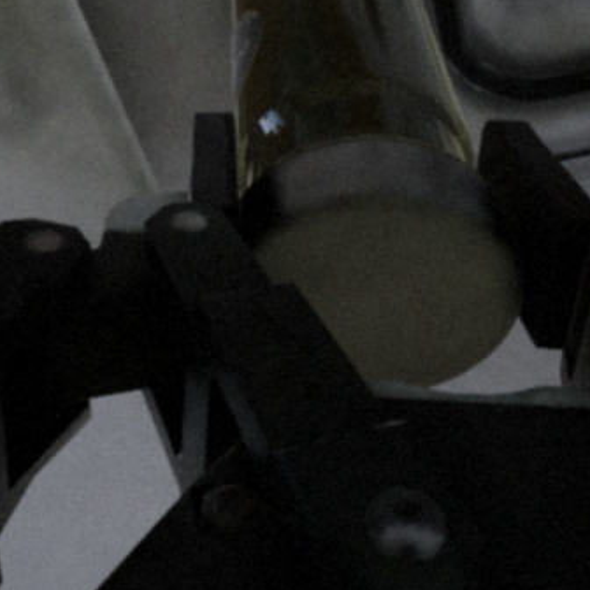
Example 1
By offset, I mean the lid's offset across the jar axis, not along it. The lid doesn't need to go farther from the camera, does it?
Yes, it does.
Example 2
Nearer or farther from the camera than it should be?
nearer
